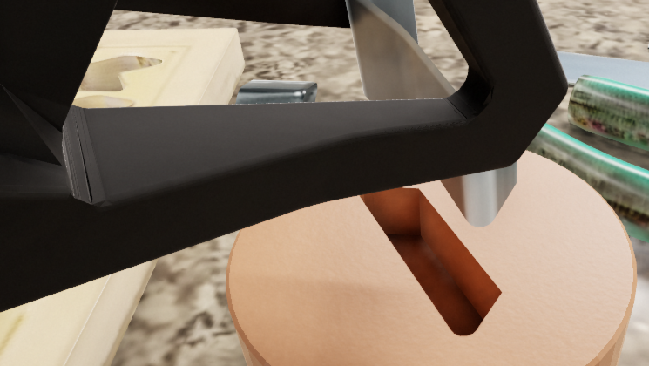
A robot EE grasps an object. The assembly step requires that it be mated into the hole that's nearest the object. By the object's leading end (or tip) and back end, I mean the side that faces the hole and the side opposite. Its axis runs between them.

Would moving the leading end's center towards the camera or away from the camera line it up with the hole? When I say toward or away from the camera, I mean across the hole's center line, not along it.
Towards
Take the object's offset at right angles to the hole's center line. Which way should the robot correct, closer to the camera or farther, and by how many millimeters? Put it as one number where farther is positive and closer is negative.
-1 mm
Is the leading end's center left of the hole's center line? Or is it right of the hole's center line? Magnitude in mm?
Right, 2 mm
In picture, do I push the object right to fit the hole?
No
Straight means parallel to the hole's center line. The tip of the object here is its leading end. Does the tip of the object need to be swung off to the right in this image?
No.
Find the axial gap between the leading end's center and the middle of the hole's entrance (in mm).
25 mm
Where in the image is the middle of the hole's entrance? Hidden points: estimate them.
(429, 245)
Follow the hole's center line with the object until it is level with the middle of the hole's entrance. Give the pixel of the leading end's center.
(440, 241)
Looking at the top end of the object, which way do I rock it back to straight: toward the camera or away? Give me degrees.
Away from the camera, 4°
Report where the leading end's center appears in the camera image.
(438, 140)
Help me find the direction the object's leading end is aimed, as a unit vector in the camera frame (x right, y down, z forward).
[0.11, 0.70, 0.70]
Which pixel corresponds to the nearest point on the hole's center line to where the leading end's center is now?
(425, 144)
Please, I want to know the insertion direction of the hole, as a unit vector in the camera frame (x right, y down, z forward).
[0.04, 0.75, 0.66]
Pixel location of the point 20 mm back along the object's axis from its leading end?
(427, 41)
